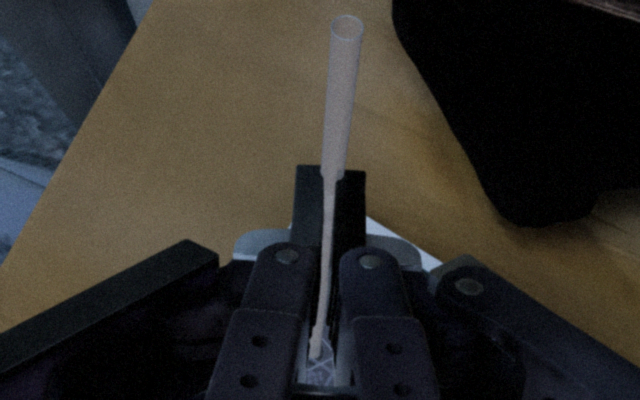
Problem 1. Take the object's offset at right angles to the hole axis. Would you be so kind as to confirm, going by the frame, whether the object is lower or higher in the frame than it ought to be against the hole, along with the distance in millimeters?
Lower, 1 mm
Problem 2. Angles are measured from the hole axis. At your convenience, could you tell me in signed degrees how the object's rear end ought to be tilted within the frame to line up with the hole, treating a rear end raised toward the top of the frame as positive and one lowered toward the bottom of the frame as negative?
-14°
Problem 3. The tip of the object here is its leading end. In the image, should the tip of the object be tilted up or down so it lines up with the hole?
up
